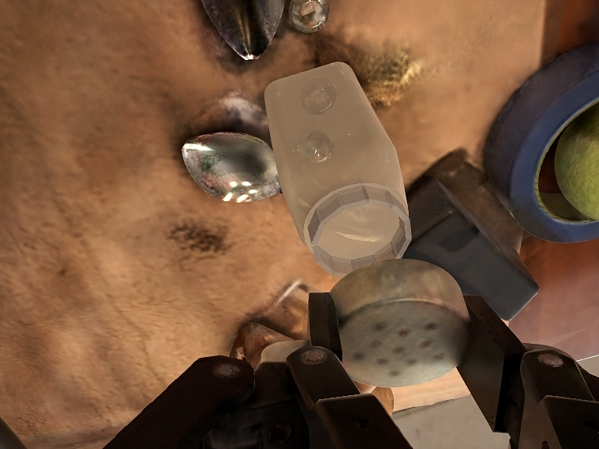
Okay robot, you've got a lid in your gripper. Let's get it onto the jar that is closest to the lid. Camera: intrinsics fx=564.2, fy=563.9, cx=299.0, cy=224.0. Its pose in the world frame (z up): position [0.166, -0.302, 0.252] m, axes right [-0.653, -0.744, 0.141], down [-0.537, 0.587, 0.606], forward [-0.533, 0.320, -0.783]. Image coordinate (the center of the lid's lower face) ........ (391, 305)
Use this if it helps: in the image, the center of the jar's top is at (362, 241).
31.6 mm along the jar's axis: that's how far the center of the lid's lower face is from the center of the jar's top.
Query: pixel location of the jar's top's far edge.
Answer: (374, 275)
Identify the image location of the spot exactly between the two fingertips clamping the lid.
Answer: (391, 324)
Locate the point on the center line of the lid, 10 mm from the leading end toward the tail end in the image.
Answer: (396, 331)
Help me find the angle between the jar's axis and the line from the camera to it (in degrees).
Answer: 41.9
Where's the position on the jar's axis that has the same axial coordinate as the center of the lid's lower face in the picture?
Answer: (386, 307)
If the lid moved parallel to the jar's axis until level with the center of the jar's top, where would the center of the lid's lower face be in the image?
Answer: (367, 239)
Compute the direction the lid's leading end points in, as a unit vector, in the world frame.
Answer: [-0.07, -0.11, -0.99]
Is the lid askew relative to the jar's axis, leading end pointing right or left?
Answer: Right
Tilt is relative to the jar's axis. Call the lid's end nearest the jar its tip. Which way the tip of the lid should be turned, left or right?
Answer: It should be turned to the left.
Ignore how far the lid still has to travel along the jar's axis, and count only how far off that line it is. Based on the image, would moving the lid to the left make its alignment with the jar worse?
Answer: No
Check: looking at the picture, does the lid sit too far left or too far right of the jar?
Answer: Too far right
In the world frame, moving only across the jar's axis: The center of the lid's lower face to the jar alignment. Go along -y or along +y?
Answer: +y
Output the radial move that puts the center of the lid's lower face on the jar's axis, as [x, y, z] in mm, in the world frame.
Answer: [0.7, 1.7, 0.0]
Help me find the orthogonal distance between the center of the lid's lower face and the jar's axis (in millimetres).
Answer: 1.8
